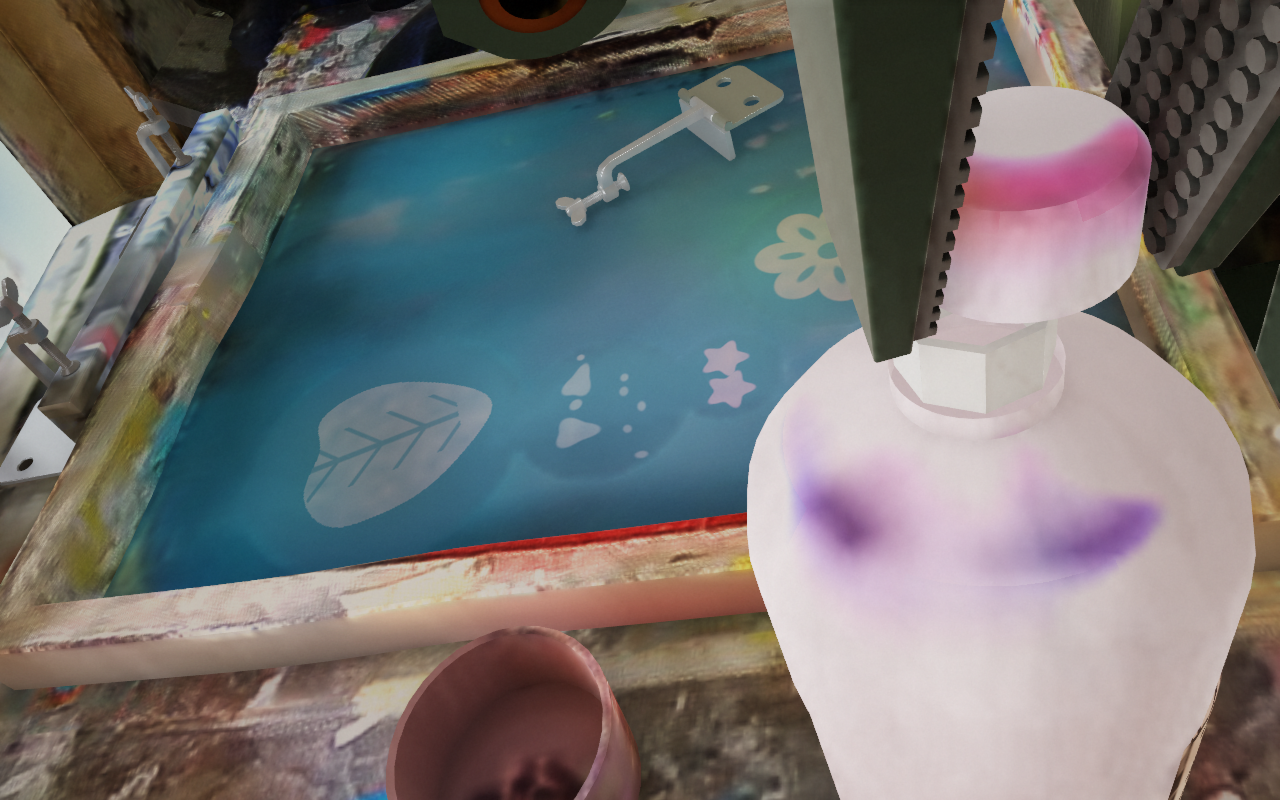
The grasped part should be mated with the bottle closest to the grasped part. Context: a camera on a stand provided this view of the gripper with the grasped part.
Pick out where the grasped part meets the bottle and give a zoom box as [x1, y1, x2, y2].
[780, 10, 1280, 510]
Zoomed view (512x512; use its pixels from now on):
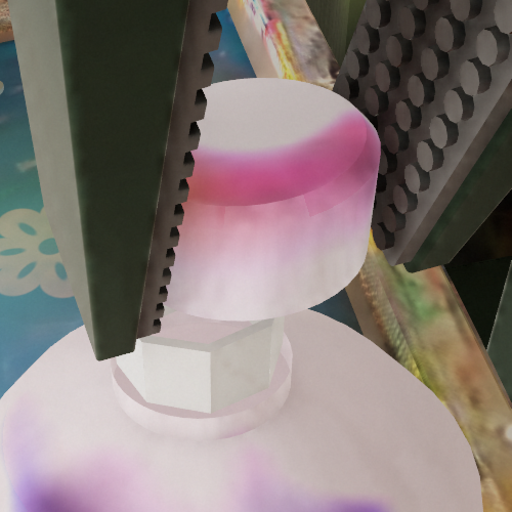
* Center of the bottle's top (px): (196, 291)
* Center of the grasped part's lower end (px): (241, 244)
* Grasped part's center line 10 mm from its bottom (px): (242, 179)
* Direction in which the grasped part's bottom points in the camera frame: [0.26, 0.65, 0.72]

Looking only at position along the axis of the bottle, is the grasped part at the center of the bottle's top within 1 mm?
No
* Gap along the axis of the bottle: 10.6 mm
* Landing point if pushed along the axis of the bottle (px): (240, 306)

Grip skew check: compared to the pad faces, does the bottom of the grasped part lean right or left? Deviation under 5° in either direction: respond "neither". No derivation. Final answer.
neither

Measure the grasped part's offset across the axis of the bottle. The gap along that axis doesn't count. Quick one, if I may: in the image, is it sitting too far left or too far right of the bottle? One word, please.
right

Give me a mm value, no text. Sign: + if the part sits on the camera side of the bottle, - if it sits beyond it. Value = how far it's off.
3.1

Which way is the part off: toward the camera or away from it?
Toward the camera, 3.1 mm.
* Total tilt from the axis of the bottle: 0°
